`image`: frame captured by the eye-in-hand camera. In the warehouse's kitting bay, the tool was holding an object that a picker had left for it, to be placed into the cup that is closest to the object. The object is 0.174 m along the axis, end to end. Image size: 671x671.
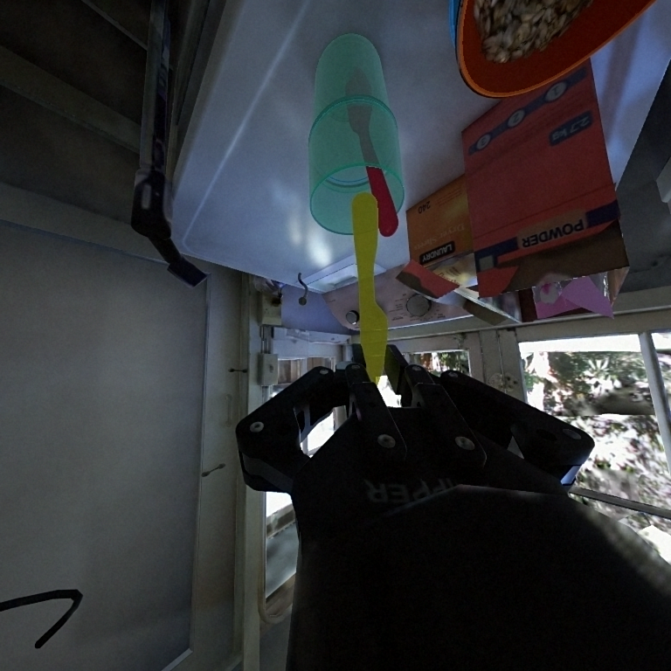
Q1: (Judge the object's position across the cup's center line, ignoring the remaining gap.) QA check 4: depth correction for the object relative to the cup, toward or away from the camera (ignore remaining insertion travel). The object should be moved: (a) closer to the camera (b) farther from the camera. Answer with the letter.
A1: b

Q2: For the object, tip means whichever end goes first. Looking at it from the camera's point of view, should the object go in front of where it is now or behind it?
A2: behind

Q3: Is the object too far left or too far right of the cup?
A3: right

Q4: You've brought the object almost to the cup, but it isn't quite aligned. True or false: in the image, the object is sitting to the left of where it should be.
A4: False

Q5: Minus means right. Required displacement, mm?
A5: 7 mm

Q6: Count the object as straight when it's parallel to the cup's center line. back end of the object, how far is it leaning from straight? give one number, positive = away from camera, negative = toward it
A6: +4.8°

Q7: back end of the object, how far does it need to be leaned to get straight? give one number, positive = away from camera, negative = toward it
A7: -4.8°

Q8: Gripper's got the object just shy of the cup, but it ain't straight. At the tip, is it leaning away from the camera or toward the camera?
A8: Toward
